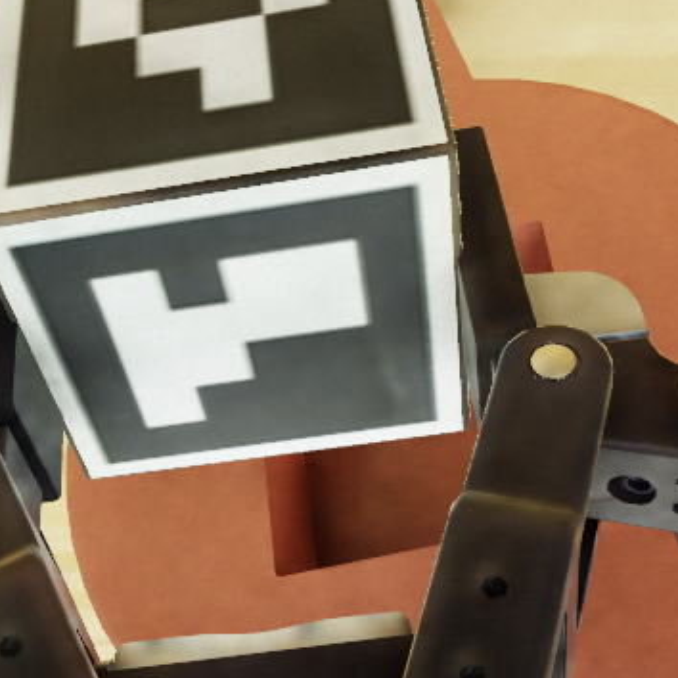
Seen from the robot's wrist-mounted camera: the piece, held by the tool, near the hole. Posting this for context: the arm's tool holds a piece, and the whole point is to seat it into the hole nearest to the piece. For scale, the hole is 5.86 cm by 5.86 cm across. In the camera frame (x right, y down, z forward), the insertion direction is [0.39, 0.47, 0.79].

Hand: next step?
Swing the piece's rear end 12° left and 8° toward the bottom of the picture, pivoting on its leading end. Move the piece 13 mm right and 2 mm toward the top of the picture. Then slide it straight in.

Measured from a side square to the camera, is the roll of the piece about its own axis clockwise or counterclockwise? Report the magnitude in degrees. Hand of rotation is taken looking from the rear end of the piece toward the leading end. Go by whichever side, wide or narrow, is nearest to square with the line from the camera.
Clockwise, 7°
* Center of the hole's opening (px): (411, 393)
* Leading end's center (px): (263, 309)
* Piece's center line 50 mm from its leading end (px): (205, 67)
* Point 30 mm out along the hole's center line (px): (364, 316)
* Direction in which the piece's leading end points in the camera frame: [0.19, 0.62, 0.76]
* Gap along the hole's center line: 42 mm
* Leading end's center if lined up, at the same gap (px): (342, 280)
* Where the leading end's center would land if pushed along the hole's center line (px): (342, 416)
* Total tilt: 15°
